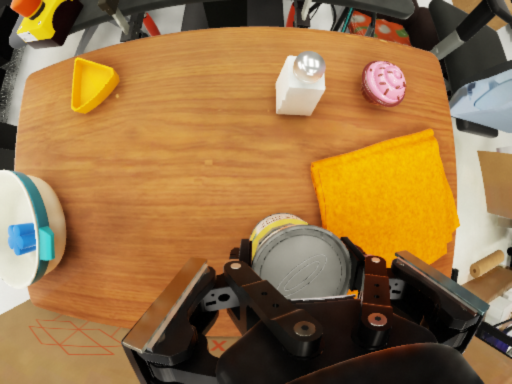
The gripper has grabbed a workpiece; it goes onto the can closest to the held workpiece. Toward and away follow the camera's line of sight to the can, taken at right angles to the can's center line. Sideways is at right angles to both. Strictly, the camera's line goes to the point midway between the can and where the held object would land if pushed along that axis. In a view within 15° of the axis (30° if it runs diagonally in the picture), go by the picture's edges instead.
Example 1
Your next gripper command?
Swing the workpiece's tail end 4 deg away from the camera, pivoting on its leading end. Shift the workpiece 1.1 mm left. Then guide it straight on.
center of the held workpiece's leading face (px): (299, 271)
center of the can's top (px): (290, 260)
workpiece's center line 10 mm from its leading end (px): (301, 276)
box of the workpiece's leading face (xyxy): [250, 224, 344, 315]
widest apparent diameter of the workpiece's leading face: 95 px
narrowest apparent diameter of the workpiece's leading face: 88 px
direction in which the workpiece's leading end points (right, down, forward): [-0.01, 0.05, 1.00]
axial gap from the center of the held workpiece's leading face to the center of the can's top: 30.1 mm
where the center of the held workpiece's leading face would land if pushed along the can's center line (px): (291, 259)
